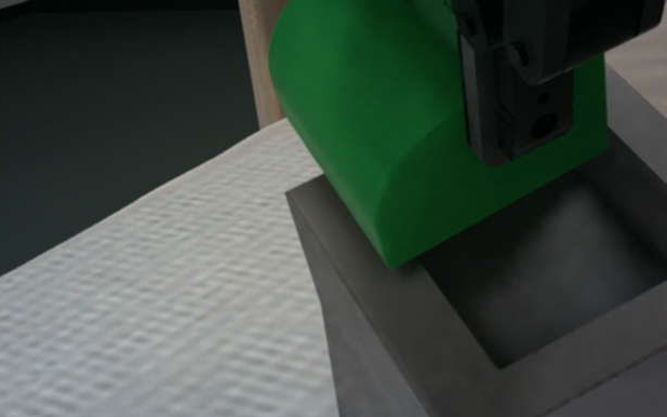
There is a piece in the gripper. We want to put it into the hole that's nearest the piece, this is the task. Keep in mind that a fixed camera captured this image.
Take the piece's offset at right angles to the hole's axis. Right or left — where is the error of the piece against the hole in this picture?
Left
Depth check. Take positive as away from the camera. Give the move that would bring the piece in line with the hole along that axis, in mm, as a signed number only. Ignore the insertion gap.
-24.7
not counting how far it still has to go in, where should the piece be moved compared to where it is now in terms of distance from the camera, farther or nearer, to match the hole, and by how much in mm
nearer, 24.7 mm
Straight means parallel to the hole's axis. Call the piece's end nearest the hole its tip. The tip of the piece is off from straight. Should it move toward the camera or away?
toward
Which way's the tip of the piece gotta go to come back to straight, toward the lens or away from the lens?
Toward
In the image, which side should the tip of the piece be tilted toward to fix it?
Left
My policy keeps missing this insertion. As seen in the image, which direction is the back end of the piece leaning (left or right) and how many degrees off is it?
Left, 3.4 degrees
